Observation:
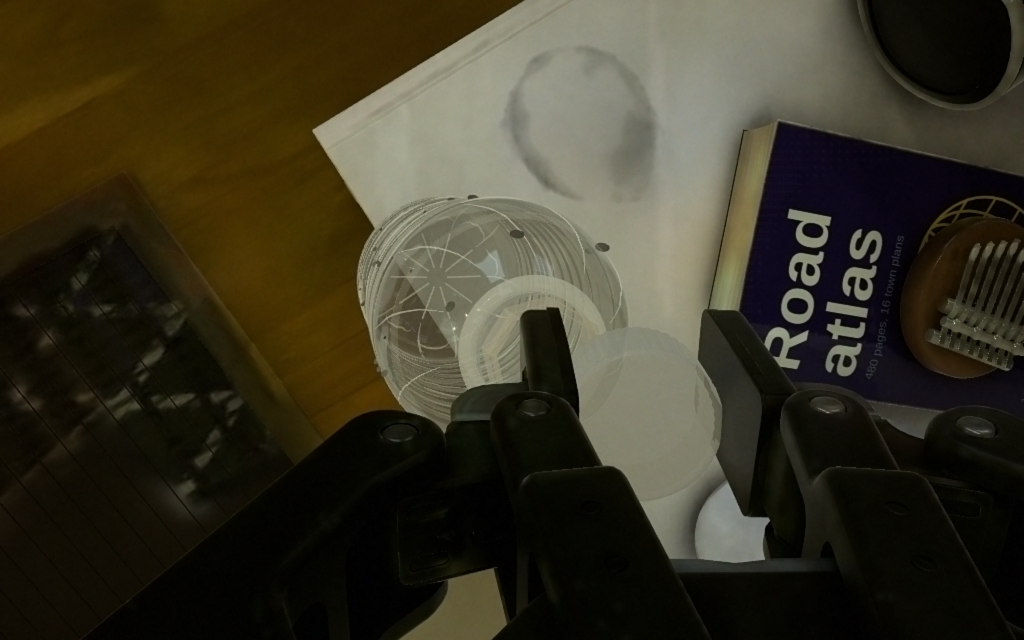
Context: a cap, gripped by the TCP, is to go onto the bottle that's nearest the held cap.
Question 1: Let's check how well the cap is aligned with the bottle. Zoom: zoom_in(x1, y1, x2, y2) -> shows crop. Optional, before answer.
zoom_in(400, 190, 770, 560)
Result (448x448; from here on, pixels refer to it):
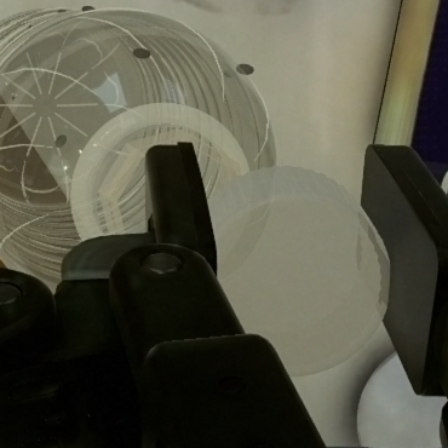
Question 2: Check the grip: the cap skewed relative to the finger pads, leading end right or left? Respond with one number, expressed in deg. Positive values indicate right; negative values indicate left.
+1
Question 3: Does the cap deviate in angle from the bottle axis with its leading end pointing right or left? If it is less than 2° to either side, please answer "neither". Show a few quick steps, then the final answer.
Leading end at [279, 255]
10 mm back along its center line: [289, 279]
If it were straight, that would be at [301, 271]
The difference has a component of 11.3 px left
At about 6.55 px/mm, that's 11.3 / 6.55 = 1.7 mm
Its tail end leans asin(1.7 / 10) = 10° that way, so its leading end points right
Answer: Right
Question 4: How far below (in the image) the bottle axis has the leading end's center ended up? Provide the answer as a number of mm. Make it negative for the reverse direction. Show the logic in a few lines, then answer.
Leading end at [279, 255], bottle at [180, 208]
Gap along the axis ≈ 11.4 mm
Pushed straight on, it lands at [256, 240]
Its miss has a component of 34.7 px down in the image
Scale that way ≈ 6.03 px/mm
Offset = 34.7 / 6.03 = 5.8 mm
Answer: +5.8
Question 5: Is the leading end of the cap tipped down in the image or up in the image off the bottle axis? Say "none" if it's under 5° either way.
Up
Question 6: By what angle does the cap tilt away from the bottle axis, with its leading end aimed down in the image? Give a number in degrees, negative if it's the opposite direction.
-7
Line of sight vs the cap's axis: 22°
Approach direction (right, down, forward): [-0.20, -0.14, 0.97]
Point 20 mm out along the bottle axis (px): [213, 233]
